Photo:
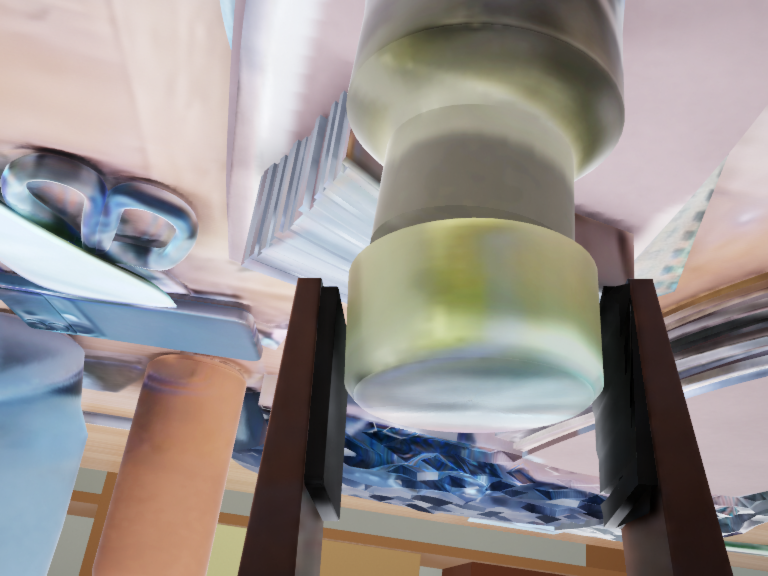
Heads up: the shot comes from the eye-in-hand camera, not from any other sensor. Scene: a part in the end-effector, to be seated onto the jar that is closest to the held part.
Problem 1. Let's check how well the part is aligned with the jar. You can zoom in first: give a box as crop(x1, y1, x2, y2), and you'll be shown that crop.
crop(270, 90, 620, 440)
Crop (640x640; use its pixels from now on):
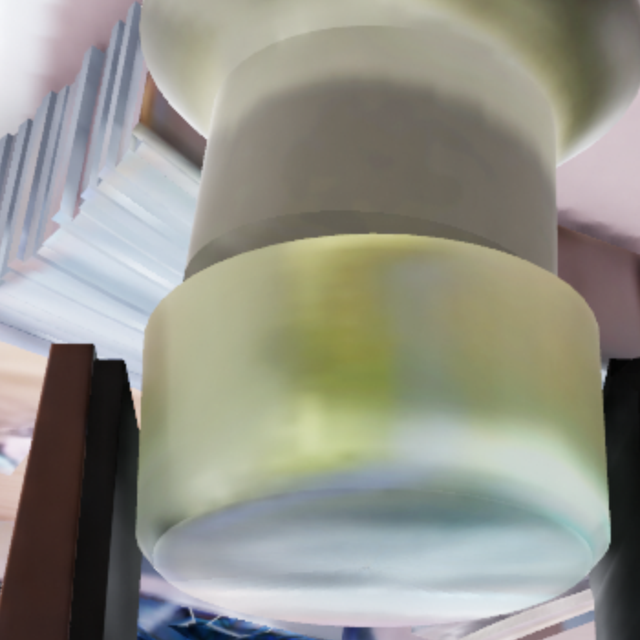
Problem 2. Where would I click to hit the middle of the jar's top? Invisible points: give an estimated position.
(366, 308)
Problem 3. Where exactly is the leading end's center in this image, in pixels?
(367, 355)
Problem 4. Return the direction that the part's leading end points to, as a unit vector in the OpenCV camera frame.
[0.03, -0.90, 0.44]
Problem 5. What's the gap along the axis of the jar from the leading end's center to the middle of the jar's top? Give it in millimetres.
4.1 mm
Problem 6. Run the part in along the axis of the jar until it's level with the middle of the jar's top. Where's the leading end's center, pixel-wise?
(370, 320)
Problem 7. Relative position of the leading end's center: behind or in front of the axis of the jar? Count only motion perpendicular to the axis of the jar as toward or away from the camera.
behind
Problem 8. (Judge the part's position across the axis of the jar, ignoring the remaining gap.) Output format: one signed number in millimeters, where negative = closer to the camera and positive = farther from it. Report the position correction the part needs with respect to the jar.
-2.6
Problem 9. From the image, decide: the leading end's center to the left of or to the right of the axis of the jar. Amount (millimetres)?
right, 0.6 mm
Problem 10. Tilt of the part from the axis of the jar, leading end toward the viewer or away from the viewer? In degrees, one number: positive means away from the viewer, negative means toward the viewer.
+0.8
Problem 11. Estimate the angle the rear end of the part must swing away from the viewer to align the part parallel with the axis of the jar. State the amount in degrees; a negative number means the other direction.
+0.8
